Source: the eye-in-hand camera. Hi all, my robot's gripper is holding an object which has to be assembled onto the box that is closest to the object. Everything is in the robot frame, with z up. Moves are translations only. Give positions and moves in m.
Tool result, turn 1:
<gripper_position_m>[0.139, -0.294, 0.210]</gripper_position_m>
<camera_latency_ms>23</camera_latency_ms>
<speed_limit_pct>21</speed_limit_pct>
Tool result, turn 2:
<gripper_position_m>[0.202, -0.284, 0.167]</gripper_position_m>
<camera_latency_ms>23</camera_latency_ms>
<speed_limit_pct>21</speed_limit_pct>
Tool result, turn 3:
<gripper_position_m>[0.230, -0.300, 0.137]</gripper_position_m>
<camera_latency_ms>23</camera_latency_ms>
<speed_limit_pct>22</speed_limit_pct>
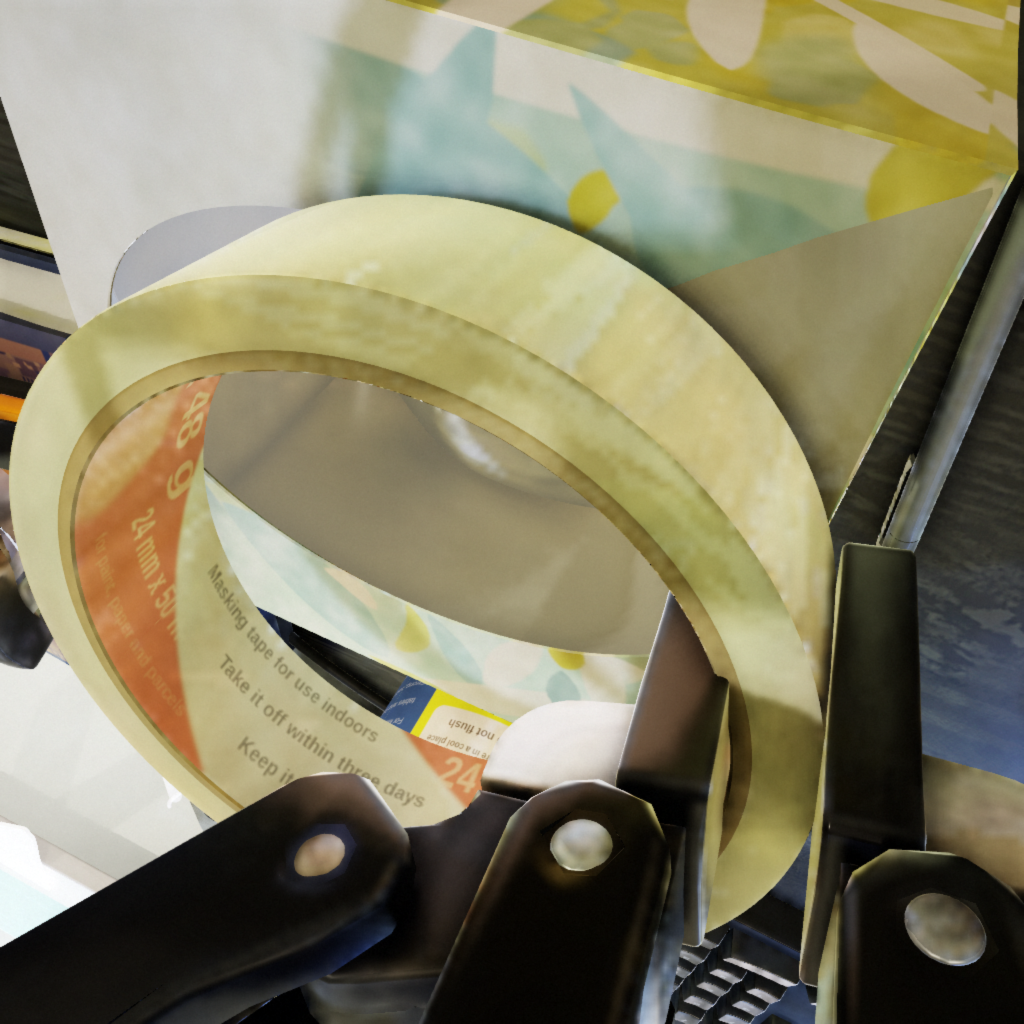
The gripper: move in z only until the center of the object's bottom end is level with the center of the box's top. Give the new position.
[0.230, -0.300, 0.127]
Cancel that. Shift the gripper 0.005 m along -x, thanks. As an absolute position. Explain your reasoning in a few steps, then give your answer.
Now at [0.230, -0.300, 0.137]
Move by [-0.005, 0.000, 0.000]
x: 0.230 - 0.005 = 0.225
y: -0.300 + 0.000 = -0.300
z: 0.137 + 0.000 = 0.137
Answer: [0.225, -0.300, 0.137]
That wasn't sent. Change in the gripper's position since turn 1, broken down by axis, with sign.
[0.091, -0.006, -0.073]
